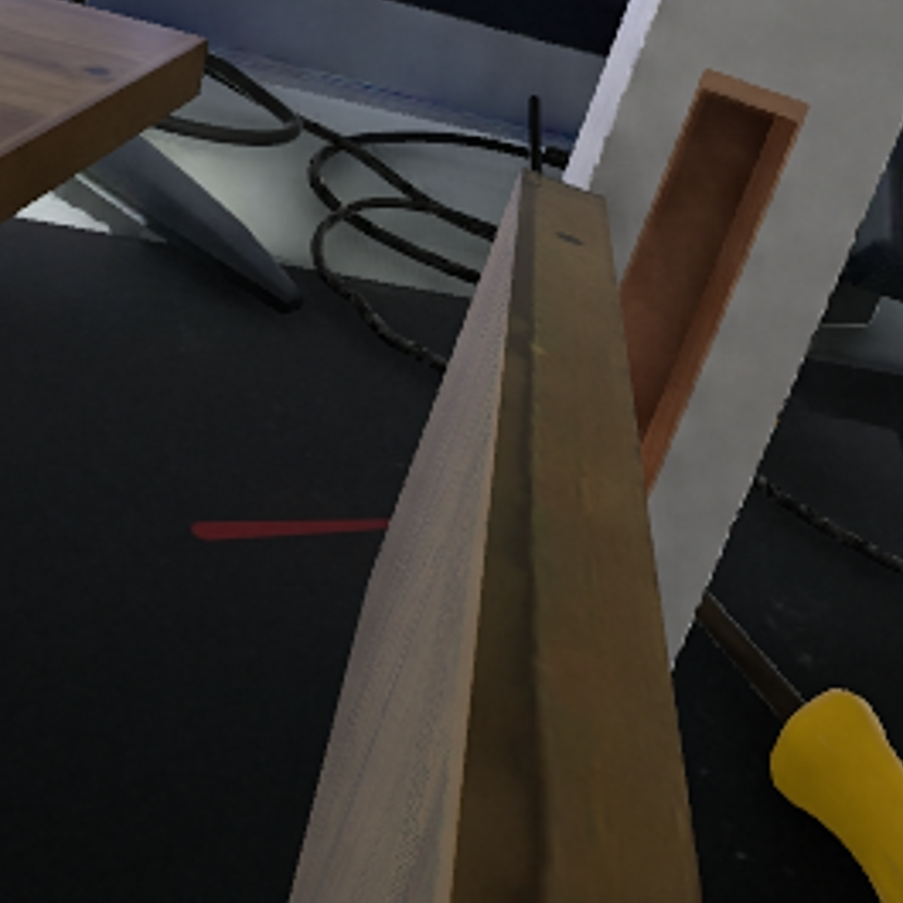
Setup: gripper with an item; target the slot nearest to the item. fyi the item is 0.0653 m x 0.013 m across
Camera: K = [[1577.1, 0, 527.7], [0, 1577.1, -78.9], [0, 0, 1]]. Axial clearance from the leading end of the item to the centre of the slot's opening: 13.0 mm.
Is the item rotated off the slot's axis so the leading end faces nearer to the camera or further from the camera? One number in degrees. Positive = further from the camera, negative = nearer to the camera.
8

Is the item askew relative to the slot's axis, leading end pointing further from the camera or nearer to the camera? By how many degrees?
8° further

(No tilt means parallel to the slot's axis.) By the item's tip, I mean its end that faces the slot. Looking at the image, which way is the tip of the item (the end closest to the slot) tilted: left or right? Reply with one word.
left

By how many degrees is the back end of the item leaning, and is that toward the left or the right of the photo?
2°, toward the right.

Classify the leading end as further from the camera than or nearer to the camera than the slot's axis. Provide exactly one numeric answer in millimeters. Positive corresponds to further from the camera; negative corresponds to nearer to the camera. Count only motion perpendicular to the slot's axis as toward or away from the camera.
8.6

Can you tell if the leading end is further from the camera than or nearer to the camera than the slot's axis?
Further
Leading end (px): [486, 390]
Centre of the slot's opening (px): [670, 304]
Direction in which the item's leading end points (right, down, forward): [0.02, -0.06, 1.00]
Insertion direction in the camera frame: [0.05, -0.20, 0.98]
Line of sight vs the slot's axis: 25°
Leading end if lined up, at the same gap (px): [673, 344]
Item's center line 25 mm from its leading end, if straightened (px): [472, 485]
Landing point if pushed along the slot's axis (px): [493, 348]
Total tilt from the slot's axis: 8°
